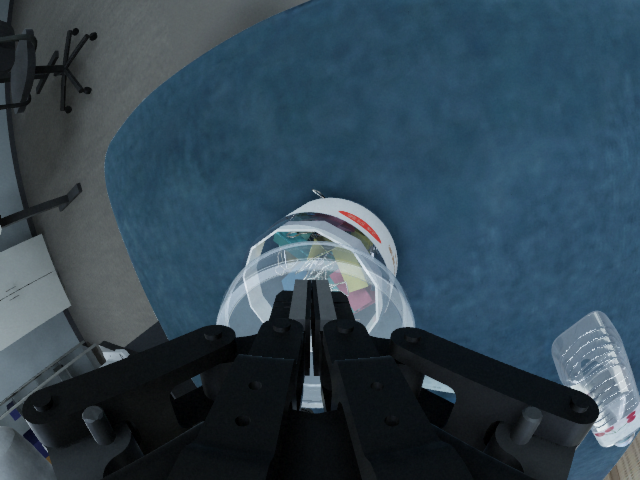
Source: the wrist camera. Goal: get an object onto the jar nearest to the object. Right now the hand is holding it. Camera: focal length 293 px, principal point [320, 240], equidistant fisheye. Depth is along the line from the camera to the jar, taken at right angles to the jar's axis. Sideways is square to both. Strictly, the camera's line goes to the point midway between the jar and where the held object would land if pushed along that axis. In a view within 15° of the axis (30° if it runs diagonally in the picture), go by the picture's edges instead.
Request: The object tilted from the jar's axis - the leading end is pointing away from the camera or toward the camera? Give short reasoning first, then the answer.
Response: Leading end at [315, 326]
10 mm back along its center line: [315, 338]
If it were straight, that would be at [308, 338]
The difference has a component of 2.2 px toward the camera
At about 1.35 px/mm, that's 2.2 / 1.35 = 1.6 mm
Its tail end leans asin(1.6 / 10) = 9° that way, so its leading end points away from the camera
Final answer: away

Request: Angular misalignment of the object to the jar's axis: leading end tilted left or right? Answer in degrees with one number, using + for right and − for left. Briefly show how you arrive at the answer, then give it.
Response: Leading end at [315, 326]
10 mm back along its center line: [315, 338]
If it were straight, that would be at [308, 338]
The difference has a component of 5.9 px right
At about 1.93 px/mm, that's 5.9 / 1.93 = 3.1 mm
Its tail end leans asin(3.1 / 10) = 18° that way, so its leading end points left
Final answer: -18
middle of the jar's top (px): [305, 298]
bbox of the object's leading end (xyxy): [224, 240, 407, 386]
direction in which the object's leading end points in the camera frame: [-0.01, -0.36, 0.93]
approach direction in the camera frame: [0.34, -0.34, 0.88]
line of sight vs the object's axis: 38°
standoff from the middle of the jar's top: 23.6 mm
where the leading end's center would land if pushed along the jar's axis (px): [329, 304]
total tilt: 20°
